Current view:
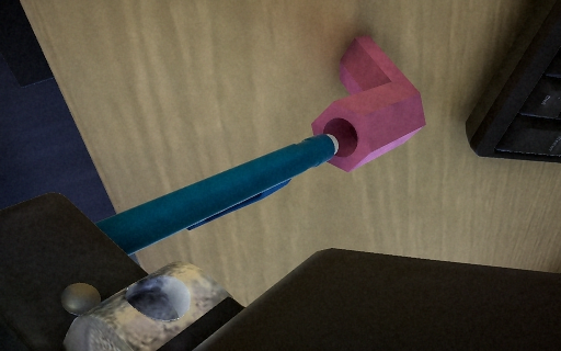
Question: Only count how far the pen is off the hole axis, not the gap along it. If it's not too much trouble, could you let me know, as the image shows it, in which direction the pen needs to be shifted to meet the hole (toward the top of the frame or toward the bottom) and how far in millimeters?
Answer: Toward the top of the frame, 1 mm

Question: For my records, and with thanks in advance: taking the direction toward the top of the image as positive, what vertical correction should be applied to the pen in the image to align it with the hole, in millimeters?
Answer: +1 mm

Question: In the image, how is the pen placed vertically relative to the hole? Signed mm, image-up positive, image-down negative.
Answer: -1 mm

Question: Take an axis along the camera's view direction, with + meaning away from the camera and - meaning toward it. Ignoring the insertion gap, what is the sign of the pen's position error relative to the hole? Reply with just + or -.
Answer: +

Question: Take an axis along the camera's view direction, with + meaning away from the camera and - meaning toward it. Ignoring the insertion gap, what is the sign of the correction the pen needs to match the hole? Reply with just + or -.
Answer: -
